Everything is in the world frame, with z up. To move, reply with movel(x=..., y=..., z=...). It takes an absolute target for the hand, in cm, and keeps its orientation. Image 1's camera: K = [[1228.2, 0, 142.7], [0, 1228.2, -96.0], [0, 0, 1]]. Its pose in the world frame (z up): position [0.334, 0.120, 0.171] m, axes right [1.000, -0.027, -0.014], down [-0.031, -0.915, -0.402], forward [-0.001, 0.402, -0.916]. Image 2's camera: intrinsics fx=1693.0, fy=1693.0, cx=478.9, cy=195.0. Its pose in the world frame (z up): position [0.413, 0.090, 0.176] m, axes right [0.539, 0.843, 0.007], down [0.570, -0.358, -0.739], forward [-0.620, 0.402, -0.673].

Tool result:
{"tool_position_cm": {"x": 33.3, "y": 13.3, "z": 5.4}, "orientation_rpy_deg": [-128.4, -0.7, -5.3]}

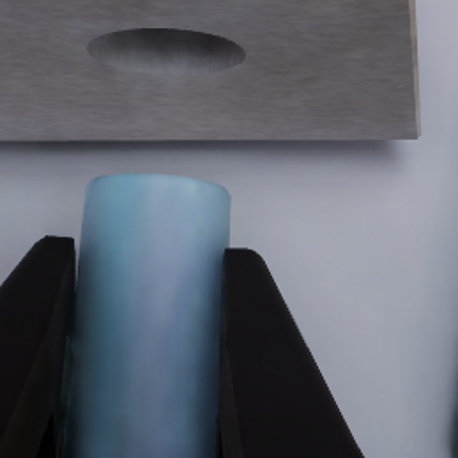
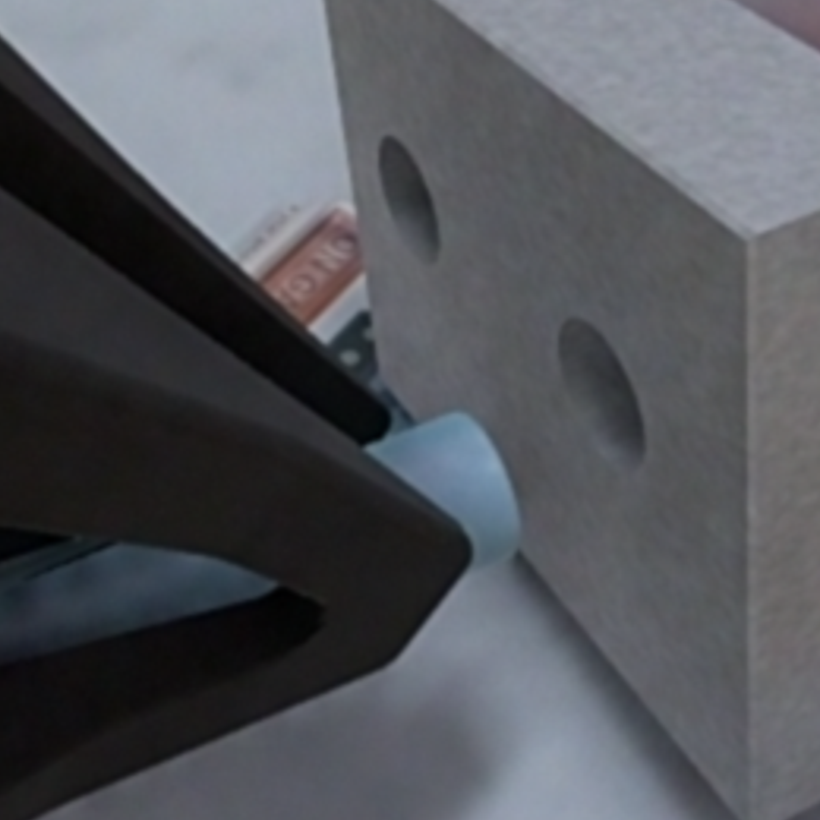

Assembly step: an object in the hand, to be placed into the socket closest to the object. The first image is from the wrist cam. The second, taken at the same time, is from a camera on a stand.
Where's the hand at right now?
{"x": 33.3, "y": 13.3, "z": 5.4}
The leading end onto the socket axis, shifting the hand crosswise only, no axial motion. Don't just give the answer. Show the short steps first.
Now at {"x": 33.3, "y": 13.3, "z": 5.4}
Move by {"x": 0.0, "y": 0.0, "z": 0.6}
x: 33.3 + 0.0 = 33.3
y: 13.3 + 0.0 = 13.3
z: 5.4 + 0.6 = 6.0
So: movel(x=33.3, y=13.3, z=6.0)
